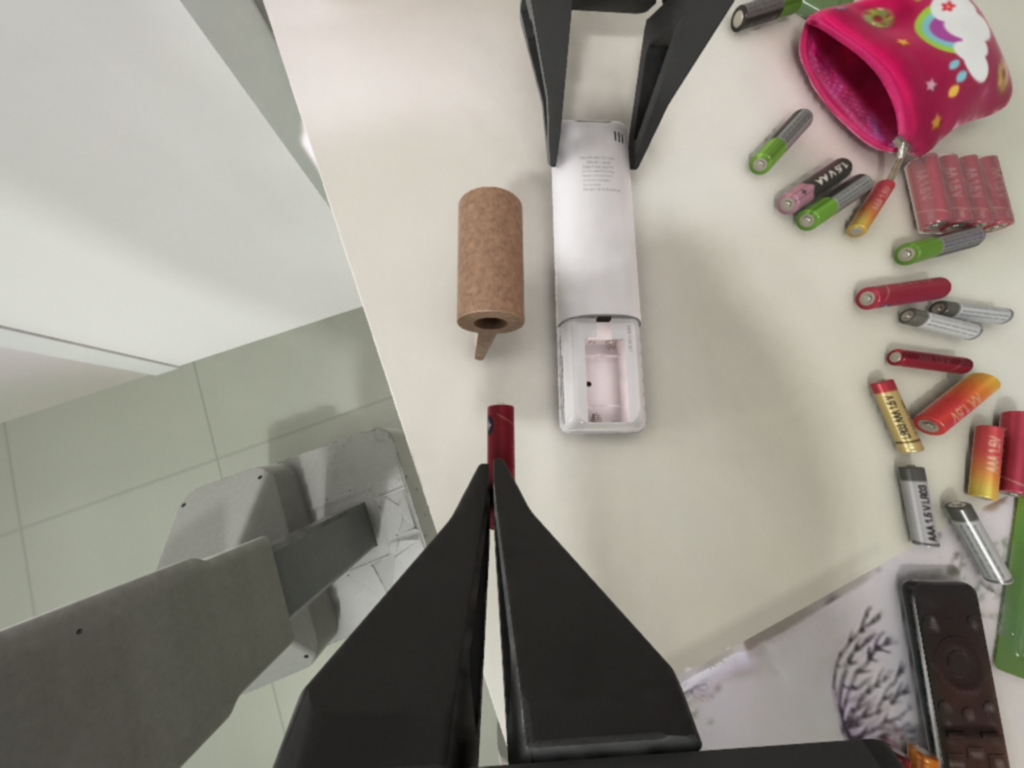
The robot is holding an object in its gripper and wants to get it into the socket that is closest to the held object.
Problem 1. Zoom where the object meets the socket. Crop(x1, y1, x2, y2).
crop(390, 260, 650, 520)
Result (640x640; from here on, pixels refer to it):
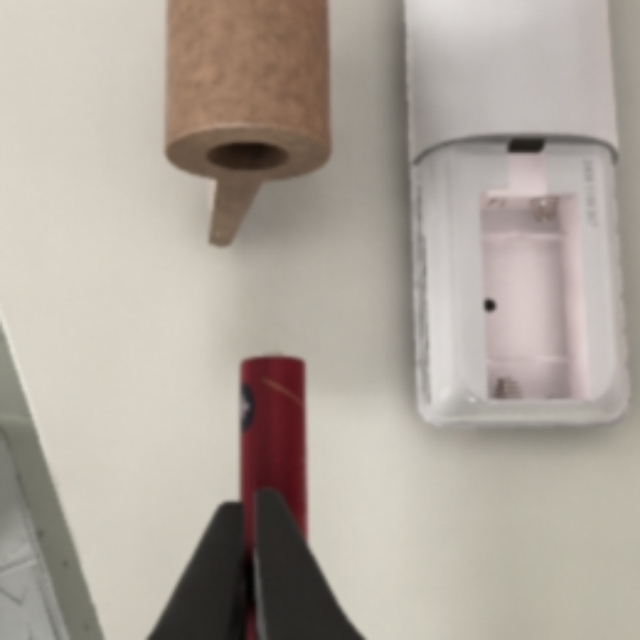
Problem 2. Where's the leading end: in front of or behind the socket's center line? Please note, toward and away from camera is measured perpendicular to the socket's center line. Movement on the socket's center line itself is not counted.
in front
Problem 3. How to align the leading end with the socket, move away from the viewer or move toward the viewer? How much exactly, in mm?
4 mm away
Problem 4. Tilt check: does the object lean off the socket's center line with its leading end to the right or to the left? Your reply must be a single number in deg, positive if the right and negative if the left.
0
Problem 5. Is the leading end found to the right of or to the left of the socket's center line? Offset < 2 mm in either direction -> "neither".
right
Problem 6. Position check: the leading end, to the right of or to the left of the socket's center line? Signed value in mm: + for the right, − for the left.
4
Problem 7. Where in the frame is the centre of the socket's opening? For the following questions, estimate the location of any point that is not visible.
(248, 156)
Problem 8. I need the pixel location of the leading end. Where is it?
(272, 352)
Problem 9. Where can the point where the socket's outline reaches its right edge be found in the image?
(290, 157)
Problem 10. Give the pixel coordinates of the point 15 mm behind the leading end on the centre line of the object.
(273, 452)
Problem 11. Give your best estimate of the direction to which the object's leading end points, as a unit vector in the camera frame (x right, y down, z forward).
[-0.01, -0.98, 0.18]
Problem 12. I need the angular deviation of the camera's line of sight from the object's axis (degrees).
83
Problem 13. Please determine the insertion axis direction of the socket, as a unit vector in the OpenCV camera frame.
[-0.01, -0.99, 0.16]
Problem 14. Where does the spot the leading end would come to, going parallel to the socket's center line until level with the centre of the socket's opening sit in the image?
(270, 148)
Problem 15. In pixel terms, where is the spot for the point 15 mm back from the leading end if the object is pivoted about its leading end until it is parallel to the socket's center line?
(273, 452)
